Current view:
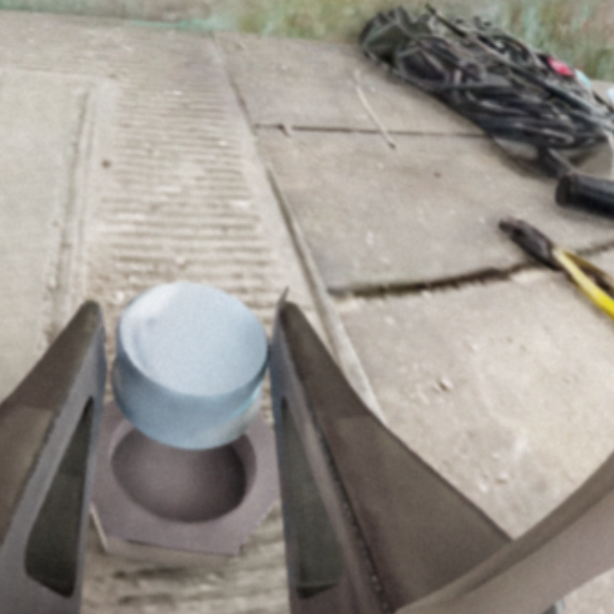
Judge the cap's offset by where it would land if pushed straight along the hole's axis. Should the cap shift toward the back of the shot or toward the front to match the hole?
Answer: Toward the front
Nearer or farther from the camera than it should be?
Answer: farther
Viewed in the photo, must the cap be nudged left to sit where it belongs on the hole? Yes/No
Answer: No
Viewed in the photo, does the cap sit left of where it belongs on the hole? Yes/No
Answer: Yes
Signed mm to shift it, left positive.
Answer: -4.1 mm
